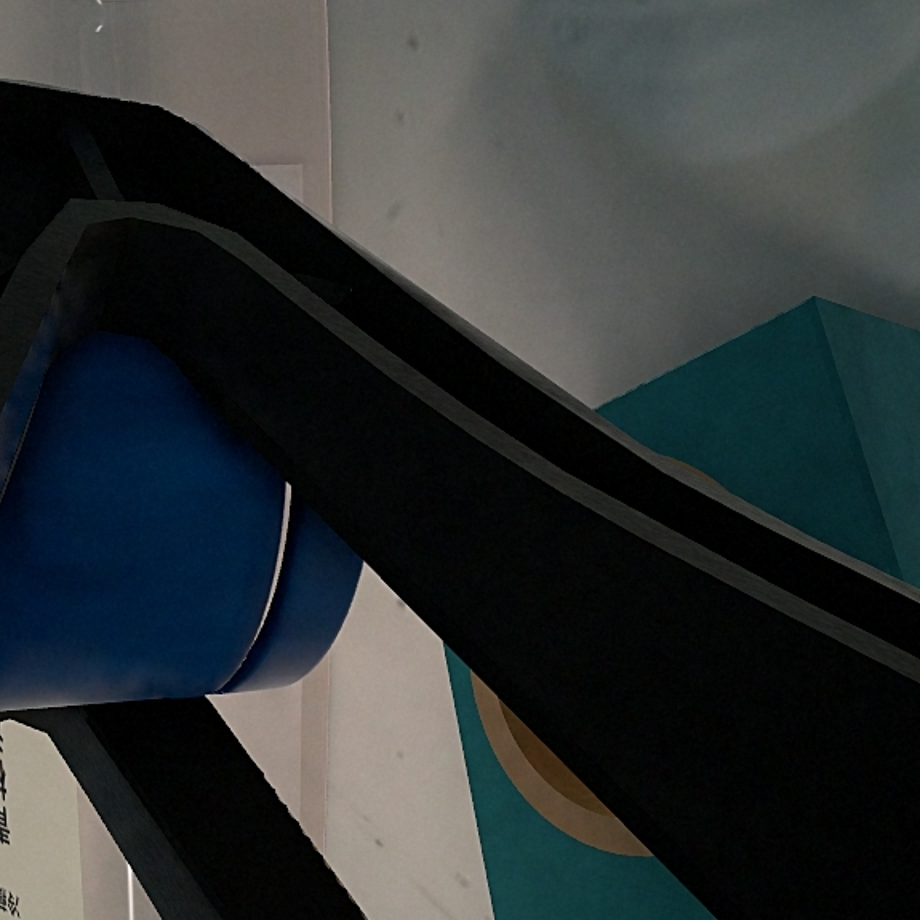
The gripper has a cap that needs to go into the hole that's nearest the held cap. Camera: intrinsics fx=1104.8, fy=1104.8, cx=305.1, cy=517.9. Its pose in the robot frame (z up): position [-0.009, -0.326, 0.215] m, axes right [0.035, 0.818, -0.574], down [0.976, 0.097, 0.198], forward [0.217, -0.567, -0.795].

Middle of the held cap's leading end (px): (260, 452)
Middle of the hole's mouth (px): (611, 649)
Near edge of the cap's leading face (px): (379, 435)
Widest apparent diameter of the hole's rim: 336 px
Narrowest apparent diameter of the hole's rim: 272 px
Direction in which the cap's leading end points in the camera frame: [0.89, -0.02, 0.45]
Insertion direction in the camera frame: [0.80, 0.06, 0.59]
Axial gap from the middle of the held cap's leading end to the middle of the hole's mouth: 47.3 mm
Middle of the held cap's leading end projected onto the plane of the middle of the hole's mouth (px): (694, 500)
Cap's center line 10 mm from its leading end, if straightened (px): (121, 436)

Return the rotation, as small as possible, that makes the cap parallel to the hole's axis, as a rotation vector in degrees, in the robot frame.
[-9, -5, -4]

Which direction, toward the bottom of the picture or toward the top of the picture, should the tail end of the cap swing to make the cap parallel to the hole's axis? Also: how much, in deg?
4° up

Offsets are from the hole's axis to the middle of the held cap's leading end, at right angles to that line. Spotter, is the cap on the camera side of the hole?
Yes

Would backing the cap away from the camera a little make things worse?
No

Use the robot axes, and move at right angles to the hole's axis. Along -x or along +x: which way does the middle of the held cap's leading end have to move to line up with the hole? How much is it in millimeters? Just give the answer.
15.0 mm +x

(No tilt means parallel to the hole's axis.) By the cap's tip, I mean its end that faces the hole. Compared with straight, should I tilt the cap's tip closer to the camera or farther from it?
Farther from the camera.

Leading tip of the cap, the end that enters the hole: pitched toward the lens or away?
Toward the lens

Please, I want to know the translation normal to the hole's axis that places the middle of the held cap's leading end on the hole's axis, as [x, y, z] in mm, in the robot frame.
[15.0, -7.0, 1.0]

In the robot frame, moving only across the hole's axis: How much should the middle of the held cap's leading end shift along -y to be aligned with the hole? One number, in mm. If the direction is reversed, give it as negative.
+7.0
